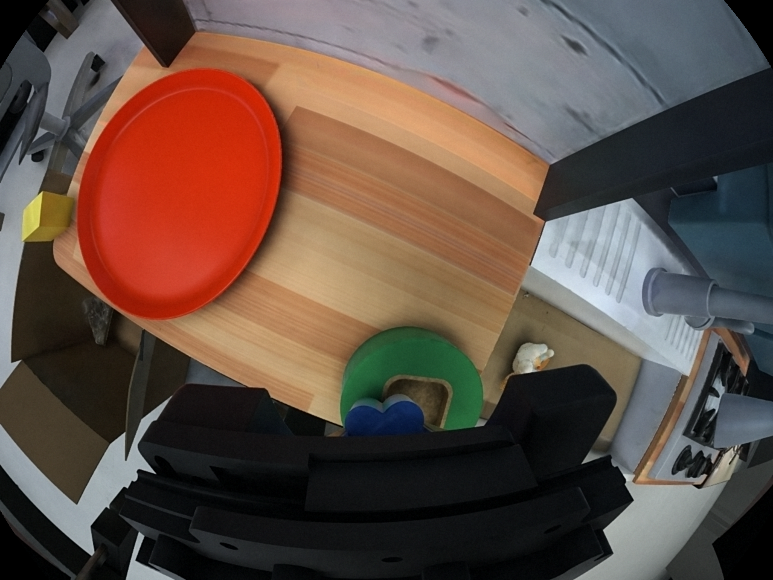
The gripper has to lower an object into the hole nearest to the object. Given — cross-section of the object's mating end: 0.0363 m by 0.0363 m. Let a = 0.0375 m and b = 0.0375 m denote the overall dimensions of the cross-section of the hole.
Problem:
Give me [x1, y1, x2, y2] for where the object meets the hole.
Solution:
[280, 300, 480, 500]
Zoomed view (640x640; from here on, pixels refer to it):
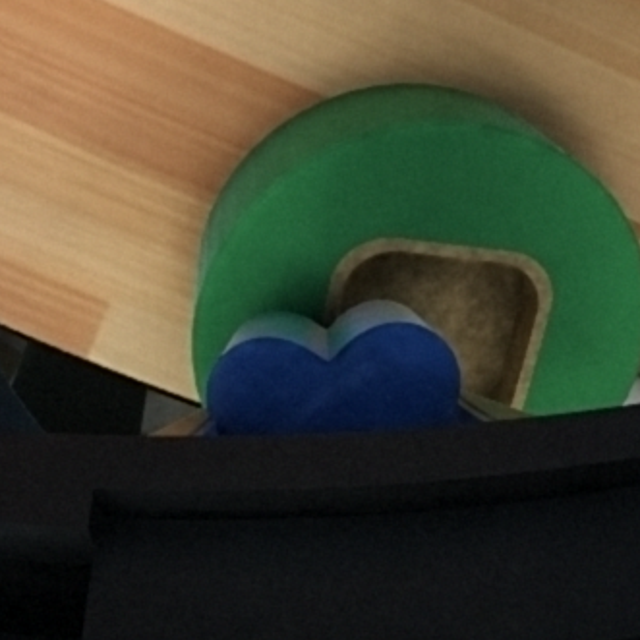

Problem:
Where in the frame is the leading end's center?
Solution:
(334, 402)

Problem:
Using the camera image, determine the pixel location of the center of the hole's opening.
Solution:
(431, 348)

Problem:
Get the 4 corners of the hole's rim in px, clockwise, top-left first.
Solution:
(351, 244), (548, 267), (501, 439), (314, 423)

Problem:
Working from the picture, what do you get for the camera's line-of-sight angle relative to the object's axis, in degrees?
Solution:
11°

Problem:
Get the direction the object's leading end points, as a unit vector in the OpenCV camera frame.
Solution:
[-0.02, 0.25, 0.97]

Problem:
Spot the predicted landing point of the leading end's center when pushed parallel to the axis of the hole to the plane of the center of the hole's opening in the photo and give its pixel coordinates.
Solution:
(330, 384)

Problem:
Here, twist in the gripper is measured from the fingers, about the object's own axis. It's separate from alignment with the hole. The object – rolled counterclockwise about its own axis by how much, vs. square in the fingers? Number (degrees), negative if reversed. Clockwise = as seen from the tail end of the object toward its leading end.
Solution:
3

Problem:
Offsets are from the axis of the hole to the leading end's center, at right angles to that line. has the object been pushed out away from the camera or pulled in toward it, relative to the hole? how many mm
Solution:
pushed out away from the camera, 1 mm

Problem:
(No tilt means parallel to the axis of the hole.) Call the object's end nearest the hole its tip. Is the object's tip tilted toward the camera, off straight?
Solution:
No.

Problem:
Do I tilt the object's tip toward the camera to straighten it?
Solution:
Yes.

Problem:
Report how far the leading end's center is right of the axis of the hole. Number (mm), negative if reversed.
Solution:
-20

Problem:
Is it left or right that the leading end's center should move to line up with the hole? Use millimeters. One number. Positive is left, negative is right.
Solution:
-20

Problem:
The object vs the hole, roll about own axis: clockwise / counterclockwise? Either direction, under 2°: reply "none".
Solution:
counterclockwise

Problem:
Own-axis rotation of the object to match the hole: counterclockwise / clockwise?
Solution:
clockwise
